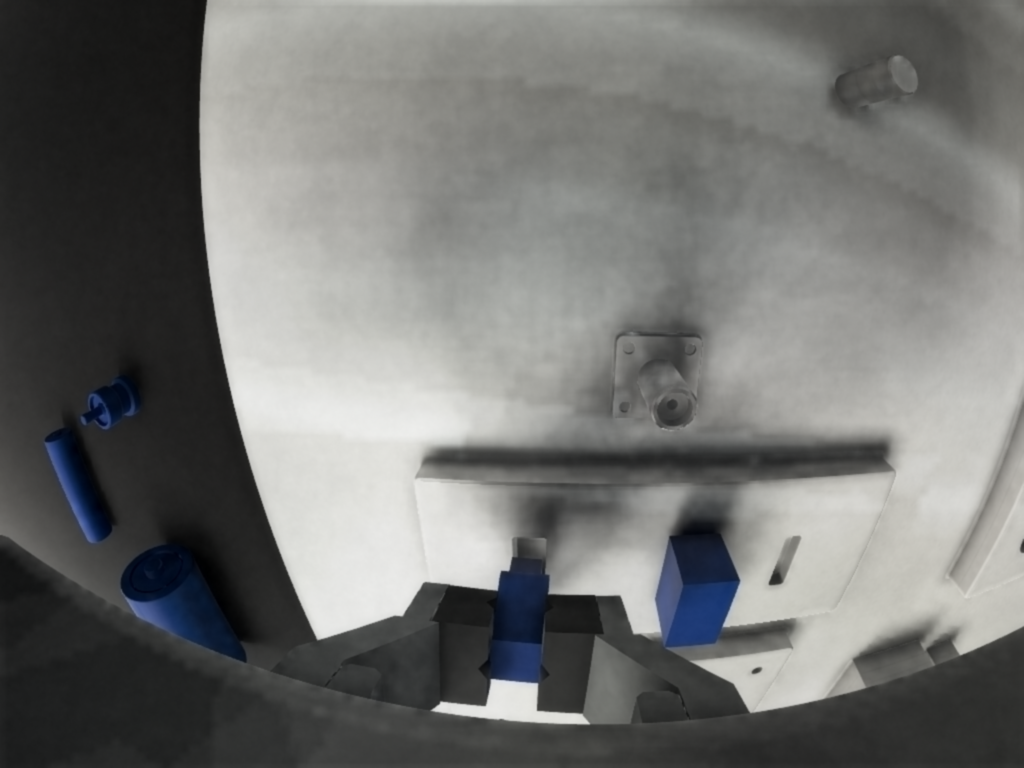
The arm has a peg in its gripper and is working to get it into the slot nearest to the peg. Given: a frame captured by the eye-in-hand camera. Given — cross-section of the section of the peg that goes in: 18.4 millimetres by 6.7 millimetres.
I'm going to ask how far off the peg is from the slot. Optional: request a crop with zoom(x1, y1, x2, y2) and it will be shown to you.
zoom(350, 510, 600, 760)
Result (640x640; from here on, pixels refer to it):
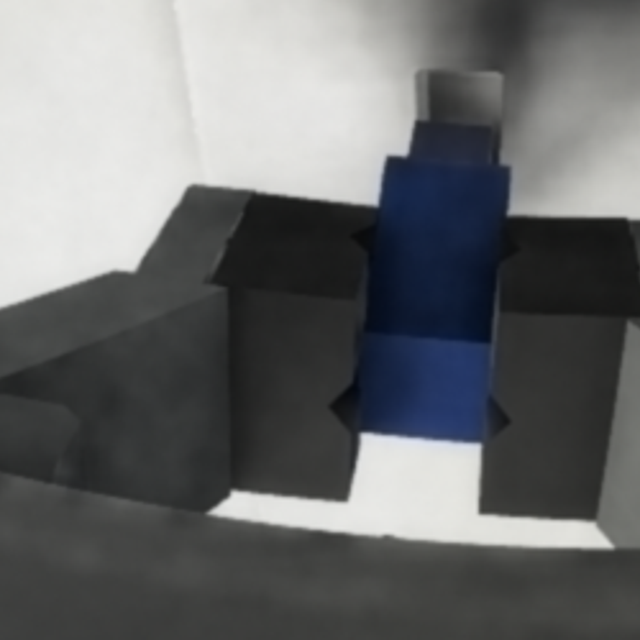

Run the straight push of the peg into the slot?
Not yet. Tilt the peg's back end 16° away from the camera, pivoting on its leading end. Turn it 4° counterclockwise, as seen from its back end. Move the peg 0.07 cm right and 0.25 cm towards the camera. Then push it straight in.

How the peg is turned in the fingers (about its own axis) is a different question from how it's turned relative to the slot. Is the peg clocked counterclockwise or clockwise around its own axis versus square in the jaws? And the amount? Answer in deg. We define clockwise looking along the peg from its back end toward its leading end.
Clockwise, 1°

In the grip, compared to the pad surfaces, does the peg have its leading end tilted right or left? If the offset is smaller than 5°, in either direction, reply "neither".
neither

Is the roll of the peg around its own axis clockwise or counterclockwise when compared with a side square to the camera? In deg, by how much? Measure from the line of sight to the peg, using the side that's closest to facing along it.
Counterclockwise, 1°

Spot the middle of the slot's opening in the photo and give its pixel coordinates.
(459, 151)

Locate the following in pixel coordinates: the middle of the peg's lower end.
(445, 213)

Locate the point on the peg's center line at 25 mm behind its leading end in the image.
(424, 388)

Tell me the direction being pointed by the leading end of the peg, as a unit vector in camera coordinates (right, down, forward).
[0.08, -0.09, 0.99]

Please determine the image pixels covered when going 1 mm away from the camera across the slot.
7.7

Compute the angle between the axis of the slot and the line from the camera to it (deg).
44°

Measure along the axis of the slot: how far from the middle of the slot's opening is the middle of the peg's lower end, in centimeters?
0.56 cm

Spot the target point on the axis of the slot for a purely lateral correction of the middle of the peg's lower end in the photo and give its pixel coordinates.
(455, 195)

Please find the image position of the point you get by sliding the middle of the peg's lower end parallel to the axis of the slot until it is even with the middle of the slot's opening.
(450, 169)
